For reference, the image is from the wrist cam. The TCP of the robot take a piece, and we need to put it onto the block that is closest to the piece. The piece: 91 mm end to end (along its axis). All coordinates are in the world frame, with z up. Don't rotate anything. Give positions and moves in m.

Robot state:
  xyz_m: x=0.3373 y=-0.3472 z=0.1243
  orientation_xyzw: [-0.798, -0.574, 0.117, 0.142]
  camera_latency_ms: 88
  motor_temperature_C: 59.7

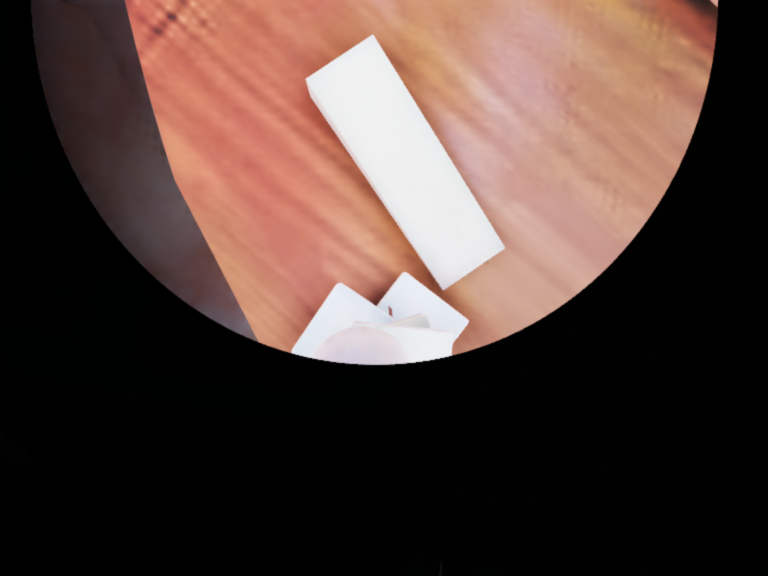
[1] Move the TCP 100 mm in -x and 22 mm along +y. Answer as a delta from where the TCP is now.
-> x=-0.1000 y=0.0220 z=0.0000
